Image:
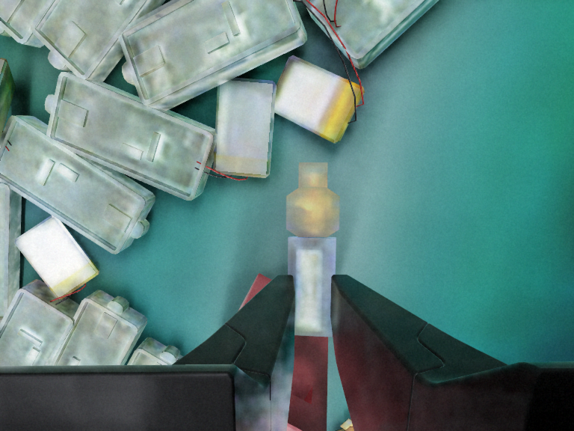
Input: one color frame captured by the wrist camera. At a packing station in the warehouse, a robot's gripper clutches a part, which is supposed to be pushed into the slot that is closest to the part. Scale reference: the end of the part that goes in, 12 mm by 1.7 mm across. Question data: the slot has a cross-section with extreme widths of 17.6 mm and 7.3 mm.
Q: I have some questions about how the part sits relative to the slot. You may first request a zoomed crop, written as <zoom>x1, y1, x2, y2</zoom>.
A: <zoom>200, 131, 500, 431</zoom>
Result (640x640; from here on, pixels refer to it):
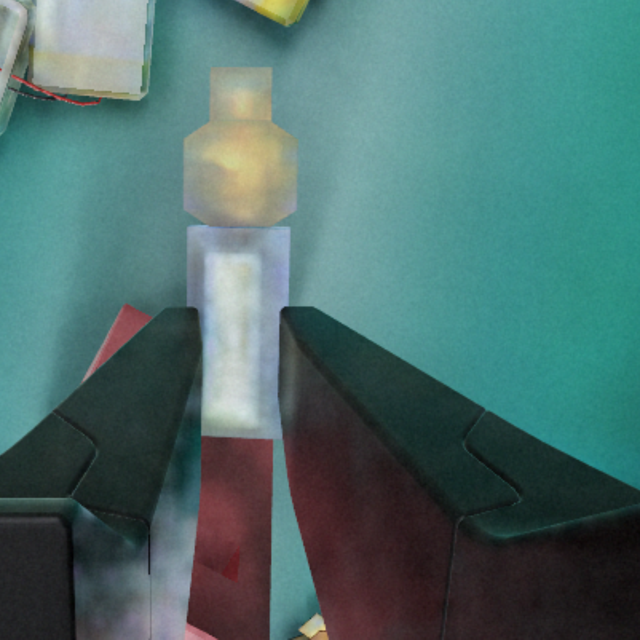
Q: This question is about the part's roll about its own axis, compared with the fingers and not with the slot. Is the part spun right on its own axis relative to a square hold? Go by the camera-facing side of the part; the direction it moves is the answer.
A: no
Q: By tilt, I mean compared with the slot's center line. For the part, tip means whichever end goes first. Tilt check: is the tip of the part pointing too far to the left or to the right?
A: right
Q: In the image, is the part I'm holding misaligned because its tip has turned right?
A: Yes
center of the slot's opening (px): (176, 531)
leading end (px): (235, 435)
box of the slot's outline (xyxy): [108, 482, 240, 583]
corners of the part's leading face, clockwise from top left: (187, 430), (285, 435), (285, 440), (186, 435)
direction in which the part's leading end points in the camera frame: [0.00, 0.99, 0.14]
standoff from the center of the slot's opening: 0.0152 m
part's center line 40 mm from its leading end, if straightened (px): (408, 149)
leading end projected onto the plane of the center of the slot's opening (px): (177, 531)
